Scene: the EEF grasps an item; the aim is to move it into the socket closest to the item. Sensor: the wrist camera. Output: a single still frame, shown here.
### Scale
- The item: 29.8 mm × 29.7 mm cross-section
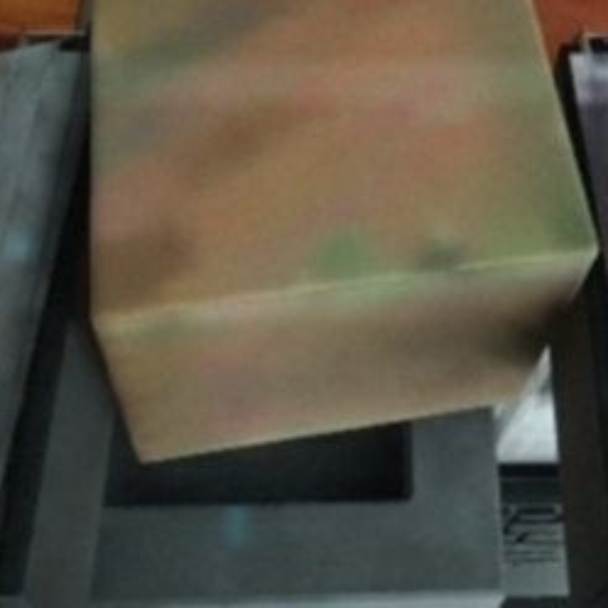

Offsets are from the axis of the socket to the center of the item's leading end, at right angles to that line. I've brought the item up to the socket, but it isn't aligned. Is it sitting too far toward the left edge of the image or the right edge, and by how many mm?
The right edge, 5.8 mm
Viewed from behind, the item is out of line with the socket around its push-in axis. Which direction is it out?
Counterclockwise
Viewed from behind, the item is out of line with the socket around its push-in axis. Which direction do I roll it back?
Clockwise
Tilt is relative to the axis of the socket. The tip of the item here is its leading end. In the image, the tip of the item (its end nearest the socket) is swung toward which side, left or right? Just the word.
left
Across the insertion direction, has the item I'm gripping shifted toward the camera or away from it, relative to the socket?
It has shifted toward the camera.
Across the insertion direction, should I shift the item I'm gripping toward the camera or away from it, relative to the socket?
I should shift it away from the camera.
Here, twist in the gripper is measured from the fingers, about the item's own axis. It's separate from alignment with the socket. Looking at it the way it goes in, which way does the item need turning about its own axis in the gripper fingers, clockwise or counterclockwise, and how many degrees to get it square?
9° clockwise
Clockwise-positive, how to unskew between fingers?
+9°
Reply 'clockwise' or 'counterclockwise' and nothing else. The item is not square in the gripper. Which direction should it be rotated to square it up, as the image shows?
clockwise
